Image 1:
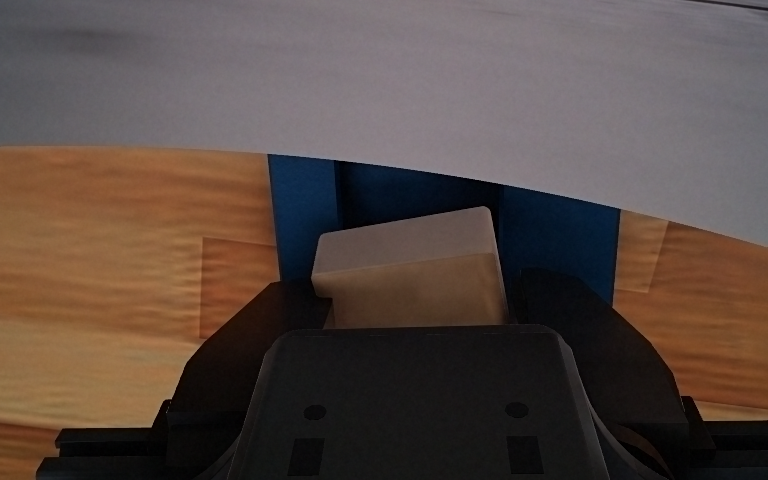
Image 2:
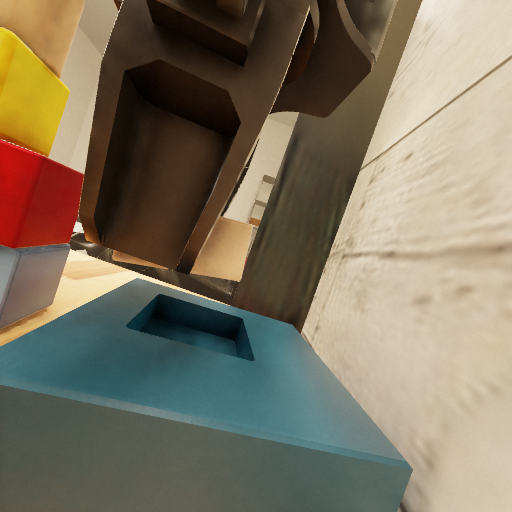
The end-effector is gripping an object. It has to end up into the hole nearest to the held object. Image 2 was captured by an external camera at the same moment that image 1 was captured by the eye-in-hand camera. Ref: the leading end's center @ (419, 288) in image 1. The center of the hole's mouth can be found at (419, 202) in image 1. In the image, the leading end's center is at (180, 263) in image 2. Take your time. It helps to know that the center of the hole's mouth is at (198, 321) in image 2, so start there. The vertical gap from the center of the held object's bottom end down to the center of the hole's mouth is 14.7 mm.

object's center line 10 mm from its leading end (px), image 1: (419, 322)
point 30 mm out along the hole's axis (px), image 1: (420, 275)
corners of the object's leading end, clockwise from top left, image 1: (317, 232), (489, 203), (514, 340), (357, 363)
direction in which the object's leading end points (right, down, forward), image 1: [0.04, -0.52, 0.85]
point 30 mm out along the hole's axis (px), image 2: (231, 226)
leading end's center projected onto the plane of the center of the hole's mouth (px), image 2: (164, 311)
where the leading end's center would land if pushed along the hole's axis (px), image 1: (419, 252)
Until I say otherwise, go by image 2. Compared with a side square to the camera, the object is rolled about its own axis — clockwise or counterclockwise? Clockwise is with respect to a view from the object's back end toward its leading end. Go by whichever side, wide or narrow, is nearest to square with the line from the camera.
counterclockwise
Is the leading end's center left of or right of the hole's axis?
left
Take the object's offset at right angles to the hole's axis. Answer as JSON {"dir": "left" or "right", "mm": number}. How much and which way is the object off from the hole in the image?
{"dir": "left", "mm": 10.4}
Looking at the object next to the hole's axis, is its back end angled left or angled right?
left
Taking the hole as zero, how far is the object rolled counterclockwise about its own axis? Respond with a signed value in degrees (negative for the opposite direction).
10
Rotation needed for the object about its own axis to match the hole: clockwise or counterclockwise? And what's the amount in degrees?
clockwise, 10 deg
